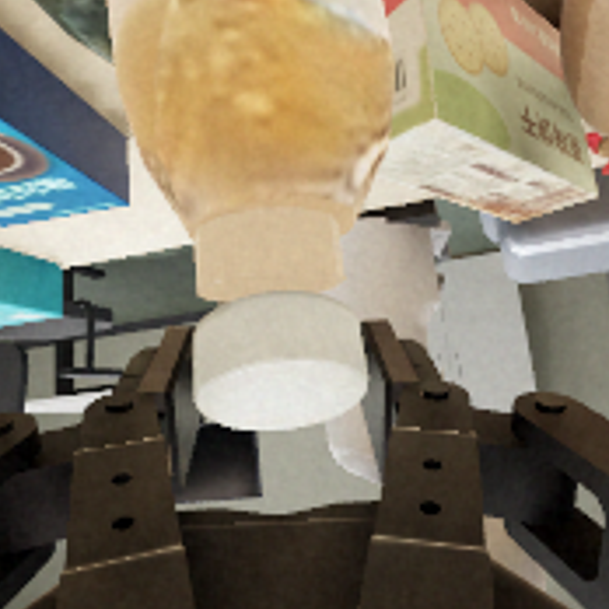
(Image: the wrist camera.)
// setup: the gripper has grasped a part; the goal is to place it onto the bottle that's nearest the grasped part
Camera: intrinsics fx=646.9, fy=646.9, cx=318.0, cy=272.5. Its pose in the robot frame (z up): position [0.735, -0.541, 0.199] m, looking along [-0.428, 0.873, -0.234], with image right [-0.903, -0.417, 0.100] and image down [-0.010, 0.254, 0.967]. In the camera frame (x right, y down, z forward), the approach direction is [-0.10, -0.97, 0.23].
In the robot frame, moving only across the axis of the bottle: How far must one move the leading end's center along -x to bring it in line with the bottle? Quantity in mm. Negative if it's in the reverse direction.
-3.4

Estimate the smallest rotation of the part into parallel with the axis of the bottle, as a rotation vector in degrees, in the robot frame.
[-19, -7, 0]

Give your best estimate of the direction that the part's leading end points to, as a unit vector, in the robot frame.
[-0.12, 0.32, -0.94]

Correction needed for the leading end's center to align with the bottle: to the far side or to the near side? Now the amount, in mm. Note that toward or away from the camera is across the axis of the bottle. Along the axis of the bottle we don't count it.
Unclear from this view: probably between 20.0 mm to the near side and 4.0 mm to the near side. A closer look or another angle would help.

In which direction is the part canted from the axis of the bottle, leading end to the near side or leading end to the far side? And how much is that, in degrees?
20.1° to the far side

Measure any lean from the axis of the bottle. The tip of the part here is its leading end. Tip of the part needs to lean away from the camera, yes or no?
No

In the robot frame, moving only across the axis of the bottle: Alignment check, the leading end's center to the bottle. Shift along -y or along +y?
-y
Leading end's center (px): (276, 333)
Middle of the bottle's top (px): (271, 288)
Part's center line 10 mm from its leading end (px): (280, 371)
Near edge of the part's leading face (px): (273, 289)
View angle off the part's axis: 61.4°
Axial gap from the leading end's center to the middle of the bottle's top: 9.0 mm
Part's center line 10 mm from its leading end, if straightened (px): (280, 375)
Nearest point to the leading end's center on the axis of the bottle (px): (275, 327)
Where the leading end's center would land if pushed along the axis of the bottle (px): (273, 296)
